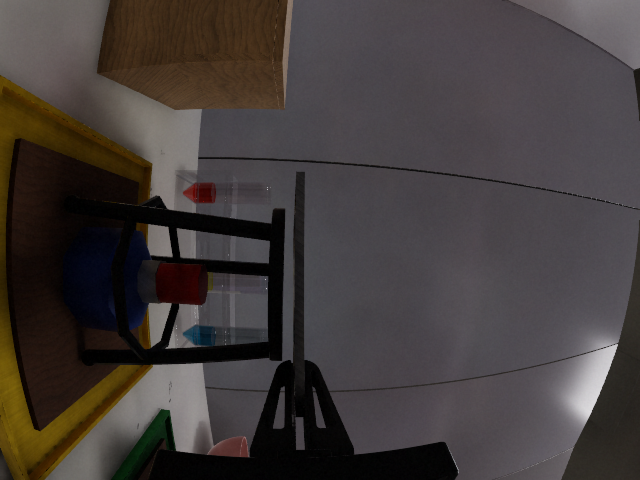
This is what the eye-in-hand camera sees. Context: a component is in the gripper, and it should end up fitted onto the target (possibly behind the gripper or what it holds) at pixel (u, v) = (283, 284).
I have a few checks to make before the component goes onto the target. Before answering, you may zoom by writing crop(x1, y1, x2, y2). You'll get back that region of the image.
crop(120, 70, 500, 450)
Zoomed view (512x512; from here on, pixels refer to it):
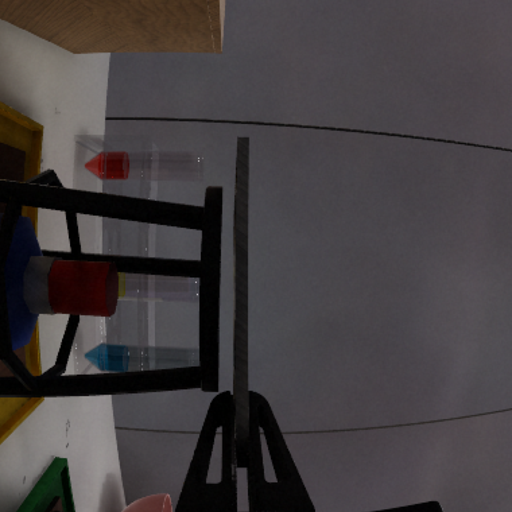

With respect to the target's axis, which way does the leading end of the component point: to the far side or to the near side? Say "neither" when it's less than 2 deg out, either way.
neither

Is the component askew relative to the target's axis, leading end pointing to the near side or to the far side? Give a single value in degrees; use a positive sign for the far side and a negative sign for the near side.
1

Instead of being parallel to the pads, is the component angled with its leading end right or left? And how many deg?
Unclear from this view: somewhere between 110 deg left and 75 deg left. I'd look again from closer, or from another side.

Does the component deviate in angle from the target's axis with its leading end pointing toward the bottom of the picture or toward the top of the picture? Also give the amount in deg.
down, 1 deg

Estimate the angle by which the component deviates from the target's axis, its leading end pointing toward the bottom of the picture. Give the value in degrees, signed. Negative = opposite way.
1

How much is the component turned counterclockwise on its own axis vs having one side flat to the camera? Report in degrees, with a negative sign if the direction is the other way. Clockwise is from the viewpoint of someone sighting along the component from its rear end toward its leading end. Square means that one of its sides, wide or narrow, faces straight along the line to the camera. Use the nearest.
-2

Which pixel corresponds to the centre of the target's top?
[219, 289]

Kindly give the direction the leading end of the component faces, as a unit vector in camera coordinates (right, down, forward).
[-1.00, -0.01, -0.09]

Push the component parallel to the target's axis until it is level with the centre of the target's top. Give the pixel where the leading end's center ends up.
[219, 305]
